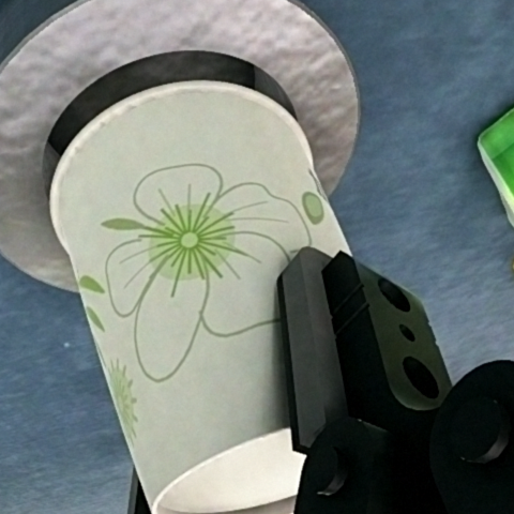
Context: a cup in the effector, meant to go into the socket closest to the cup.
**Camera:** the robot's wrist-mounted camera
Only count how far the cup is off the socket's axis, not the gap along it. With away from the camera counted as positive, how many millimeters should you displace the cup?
-4.0 mm

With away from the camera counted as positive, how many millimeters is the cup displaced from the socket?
4.0 mm

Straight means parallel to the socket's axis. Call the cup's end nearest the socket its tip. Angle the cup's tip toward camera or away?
toward
